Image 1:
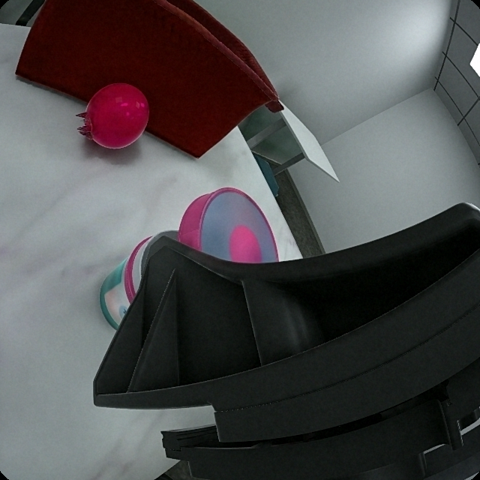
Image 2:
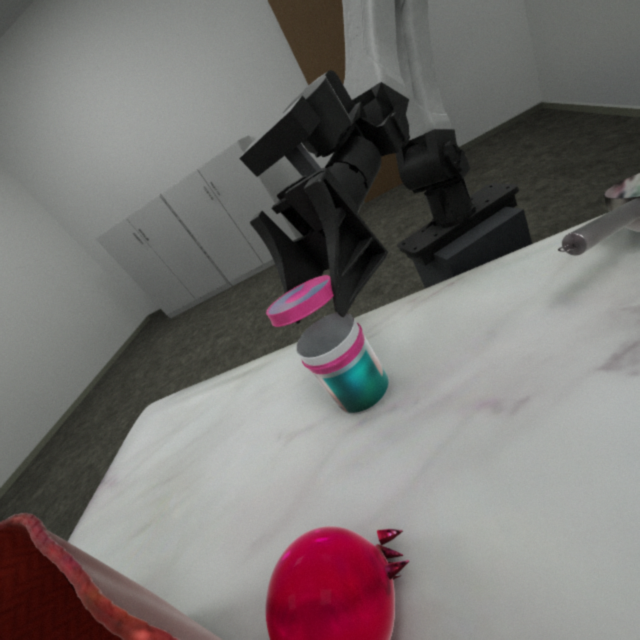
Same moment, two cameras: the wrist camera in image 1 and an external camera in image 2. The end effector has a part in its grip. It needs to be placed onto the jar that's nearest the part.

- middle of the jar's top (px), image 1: [185, 276]
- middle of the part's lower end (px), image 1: [229, 256]
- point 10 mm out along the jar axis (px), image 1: [195, 272]
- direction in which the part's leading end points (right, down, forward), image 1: [-0.80, 0.22, 0.56]
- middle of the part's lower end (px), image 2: [304, 305]
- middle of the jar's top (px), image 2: [324, 334]
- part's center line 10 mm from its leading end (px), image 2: [299, 296]
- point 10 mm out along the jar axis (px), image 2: [319, 327]
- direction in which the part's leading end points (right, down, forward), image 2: [0.48, 0.82, 0.32]
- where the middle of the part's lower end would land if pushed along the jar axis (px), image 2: [323, 334]
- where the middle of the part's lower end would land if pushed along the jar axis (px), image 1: [186, 276]
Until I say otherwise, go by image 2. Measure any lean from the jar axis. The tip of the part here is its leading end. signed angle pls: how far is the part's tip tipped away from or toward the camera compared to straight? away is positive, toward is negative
-9°
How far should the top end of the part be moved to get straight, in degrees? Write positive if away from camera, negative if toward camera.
-9°
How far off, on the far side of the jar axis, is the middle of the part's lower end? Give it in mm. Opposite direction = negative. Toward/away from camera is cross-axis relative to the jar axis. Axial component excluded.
0.3
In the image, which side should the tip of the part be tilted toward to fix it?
Right
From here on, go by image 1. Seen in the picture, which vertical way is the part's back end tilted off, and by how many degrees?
Down, 10°
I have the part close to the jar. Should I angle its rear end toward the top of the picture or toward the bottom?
Top
